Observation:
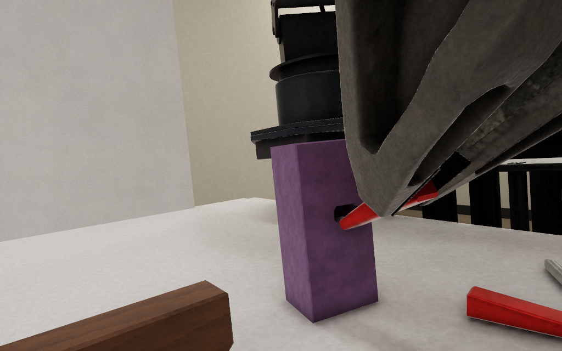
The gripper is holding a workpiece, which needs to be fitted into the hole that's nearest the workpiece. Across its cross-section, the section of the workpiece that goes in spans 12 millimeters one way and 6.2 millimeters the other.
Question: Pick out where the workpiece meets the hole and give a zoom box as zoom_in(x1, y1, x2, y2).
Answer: zoom_in(280, 170, 400, 290)
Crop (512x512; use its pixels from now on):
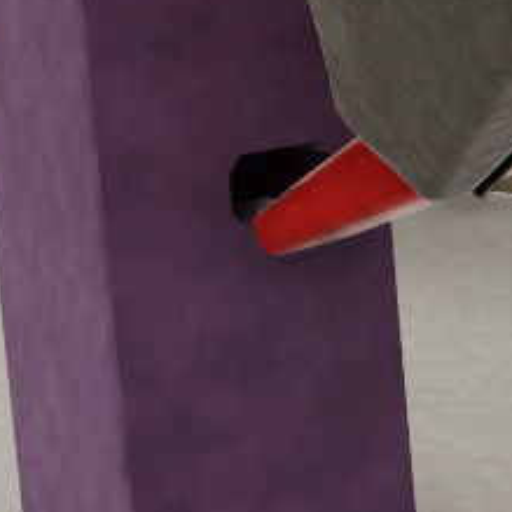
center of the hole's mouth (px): [284, 183]
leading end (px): [296, 227]
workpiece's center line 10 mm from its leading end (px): [356, 195]
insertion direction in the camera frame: [-0.40, -0.02, 0.92]
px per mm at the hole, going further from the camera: 7.7
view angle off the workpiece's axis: 39 degrees
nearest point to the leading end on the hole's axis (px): [354, 198]
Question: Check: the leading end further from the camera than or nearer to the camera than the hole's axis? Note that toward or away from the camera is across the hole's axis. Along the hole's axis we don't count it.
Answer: nearer
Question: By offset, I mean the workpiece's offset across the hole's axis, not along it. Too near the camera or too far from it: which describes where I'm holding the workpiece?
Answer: Too near the camera.
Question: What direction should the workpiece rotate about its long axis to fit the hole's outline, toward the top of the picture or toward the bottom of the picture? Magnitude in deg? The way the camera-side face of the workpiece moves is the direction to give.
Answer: up, 2 degrees
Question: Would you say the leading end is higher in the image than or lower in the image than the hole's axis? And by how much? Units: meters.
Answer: lower, 0.0042 m
